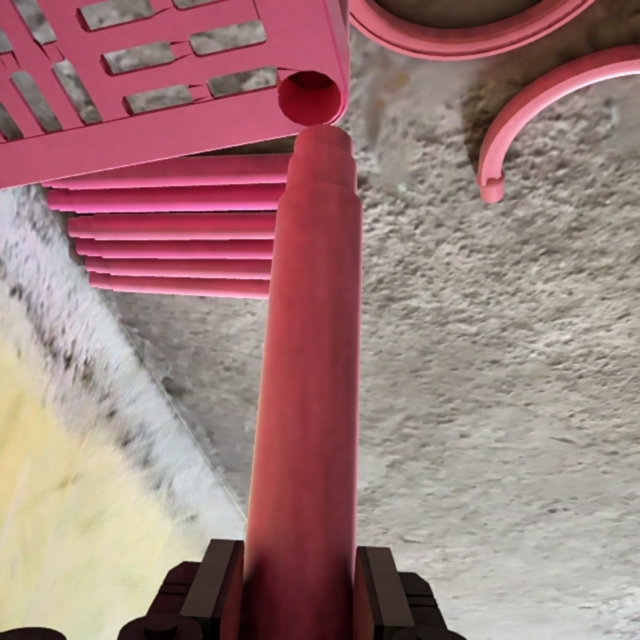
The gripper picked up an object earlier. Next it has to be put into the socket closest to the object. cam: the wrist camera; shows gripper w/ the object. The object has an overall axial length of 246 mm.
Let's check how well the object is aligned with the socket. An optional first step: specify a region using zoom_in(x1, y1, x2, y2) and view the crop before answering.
zoom_in(140, 0, 490, 350)
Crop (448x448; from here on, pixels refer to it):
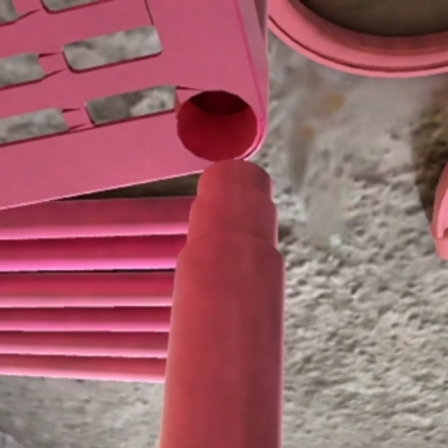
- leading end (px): (235, 186)
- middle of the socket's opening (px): (217, 126)
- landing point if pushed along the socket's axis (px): (240, 118)
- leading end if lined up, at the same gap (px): (210, 194)

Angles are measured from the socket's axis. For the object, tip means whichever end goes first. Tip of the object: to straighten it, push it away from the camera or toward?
Away

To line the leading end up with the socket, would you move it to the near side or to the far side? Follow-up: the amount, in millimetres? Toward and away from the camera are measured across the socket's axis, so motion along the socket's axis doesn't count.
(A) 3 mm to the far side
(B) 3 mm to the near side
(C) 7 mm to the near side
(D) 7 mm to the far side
A

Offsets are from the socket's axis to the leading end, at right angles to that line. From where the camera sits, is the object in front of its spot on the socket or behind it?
in front
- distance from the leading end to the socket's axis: 6 mm
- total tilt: 10 degrees
